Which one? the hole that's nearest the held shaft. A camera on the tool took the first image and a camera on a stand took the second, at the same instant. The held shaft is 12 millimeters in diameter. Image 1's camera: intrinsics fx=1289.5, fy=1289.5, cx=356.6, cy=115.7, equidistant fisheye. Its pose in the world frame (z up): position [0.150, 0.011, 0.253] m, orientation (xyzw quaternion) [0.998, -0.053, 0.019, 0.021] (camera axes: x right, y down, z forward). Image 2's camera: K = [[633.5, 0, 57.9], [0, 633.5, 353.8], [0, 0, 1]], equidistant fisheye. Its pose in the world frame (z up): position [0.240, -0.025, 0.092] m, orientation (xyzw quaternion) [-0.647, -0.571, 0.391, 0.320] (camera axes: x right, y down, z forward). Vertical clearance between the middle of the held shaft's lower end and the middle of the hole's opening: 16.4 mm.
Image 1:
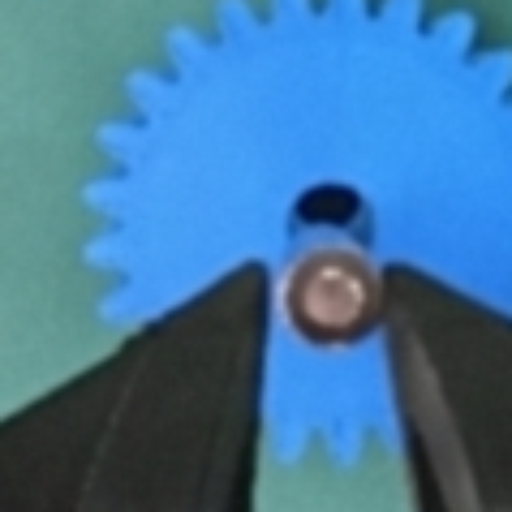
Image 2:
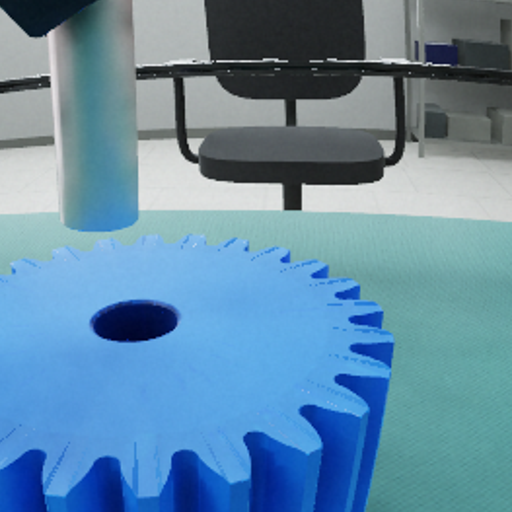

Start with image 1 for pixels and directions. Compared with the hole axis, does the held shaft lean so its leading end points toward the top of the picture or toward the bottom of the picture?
down
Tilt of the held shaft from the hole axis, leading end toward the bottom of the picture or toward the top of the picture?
down
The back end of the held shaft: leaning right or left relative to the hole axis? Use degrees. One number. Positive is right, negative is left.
0.8
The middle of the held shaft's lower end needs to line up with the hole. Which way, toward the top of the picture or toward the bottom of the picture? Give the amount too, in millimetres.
up, 3.9 mm
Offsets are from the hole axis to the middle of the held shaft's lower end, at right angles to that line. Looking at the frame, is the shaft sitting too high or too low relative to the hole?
Too low
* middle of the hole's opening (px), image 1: (331, 225)
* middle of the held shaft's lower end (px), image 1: (320, 264)
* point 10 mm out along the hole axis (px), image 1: (332, 233)
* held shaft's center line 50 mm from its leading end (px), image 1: (332, 298)
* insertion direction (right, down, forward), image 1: [-0.04, -0.04, 1.00]
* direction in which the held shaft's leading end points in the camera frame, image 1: [-0.05, 0.04, 1.00]
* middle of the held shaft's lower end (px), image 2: (99, 220)
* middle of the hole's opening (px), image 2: (135, 319)
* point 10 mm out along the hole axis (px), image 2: (129, 261)
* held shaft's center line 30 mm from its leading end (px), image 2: (89, 19)
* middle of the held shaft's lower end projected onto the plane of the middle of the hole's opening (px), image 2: (111, 316)
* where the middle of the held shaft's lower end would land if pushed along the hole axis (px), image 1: (319, 249)
